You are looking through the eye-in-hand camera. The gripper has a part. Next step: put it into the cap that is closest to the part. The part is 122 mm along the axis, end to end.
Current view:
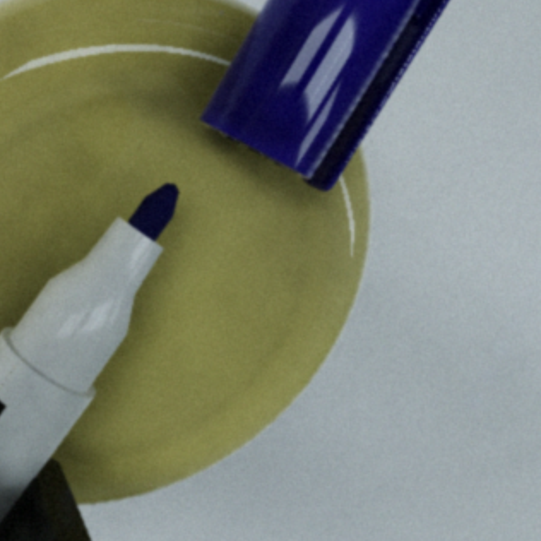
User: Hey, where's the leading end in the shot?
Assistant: (175, 184)

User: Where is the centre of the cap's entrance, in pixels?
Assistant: (252, 150)

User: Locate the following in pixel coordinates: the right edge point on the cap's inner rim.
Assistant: (299, 175)

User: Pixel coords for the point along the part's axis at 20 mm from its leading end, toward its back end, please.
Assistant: (85, 310)

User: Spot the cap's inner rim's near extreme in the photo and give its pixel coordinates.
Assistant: (254, 150)

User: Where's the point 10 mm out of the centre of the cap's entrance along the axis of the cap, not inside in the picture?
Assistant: (211, 218)

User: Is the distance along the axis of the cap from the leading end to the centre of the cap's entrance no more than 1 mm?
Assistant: No

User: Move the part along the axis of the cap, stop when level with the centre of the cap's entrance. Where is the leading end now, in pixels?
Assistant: (208, 126)

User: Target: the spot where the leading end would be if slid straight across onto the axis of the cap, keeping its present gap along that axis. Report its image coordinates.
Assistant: (218, 206)

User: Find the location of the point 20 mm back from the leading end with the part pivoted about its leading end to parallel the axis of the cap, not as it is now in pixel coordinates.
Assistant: (101, 312)

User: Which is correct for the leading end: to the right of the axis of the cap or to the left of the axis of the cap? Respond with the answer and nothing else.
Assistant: Left

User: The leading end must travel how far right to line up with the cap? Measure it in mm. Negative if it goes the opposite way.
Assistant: +6.3

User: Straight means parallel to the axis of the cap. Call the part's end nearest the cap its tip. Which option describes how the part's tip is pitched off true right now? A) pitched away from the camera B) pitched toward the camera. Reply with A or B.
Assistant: A

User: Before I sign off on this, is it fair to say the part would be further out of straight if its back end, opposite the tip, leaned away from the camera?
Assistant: No

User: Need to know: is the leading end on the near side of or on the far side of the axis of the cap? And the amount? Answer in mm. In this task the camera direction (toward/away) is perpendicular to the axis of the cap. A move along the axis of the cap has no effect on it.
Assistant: Unclear from this view: probably between 13.0 mm to the near side and 10.0 mm to the far side. A closer look or another angle would help.

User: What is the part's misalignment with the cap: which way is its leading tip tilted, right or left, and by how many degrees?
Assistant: Right, 5.4 degrees

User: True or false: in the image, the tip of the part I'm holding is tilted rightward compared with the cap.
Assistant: True
